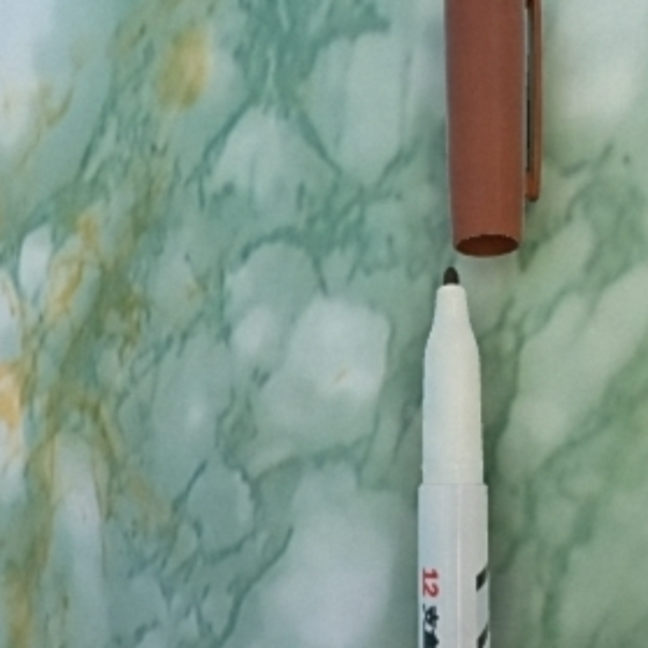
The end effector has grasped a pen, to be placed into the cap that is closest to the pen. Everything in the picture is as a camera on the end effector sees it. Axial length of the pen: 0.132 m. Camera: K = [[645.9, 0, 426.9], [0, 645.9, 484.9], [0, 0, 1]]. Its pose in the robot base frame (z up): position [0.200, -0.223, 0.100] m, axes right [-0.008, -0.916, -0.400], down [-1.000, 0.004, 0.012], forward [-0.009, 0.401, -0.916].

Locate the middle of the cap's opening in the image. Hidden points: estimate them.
x=487, y=246
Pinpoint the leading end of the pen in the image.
x=450, y=266
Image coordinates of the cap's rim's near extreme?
x=488, y=234
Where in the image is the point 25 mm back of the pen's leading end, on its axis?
x=452, y=433
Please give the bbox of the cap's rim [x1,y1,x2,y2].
[456, 234, 518, 256]
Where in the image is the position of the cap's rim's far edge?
x=486, y=256
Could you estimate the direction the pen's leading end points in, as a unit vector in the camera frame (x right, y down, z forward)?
[-0.01, -1.00, 0.04]
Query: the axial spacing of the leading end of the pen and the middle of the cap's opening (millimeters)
3
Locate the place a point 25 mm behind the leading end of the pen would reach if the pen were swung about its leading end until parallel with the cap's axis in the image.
x=452, y=434
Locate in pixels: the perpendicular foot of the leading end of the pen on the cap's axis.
x=487, y=266
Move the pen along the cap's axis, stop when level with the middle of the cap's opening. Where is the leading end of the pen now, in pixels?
x=450, y=246
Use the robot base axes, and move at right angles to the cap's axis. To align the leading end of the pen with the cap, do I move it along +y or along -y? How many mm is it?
5 mm -y
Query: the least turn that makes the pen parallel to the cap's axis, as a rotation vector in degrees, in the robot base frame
[0, -3, -1]
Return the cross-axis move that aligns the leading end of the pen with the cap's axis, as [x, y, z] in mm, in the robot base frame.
[0.0, -4.9, -2.3]
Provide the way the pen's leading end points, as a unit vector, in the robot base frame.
[1.00, 0.02, -0.04]
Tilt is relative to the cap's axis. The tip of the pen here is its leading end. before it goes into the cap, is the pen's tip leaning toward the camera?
no
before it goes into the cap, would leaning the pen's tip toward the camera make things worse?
no
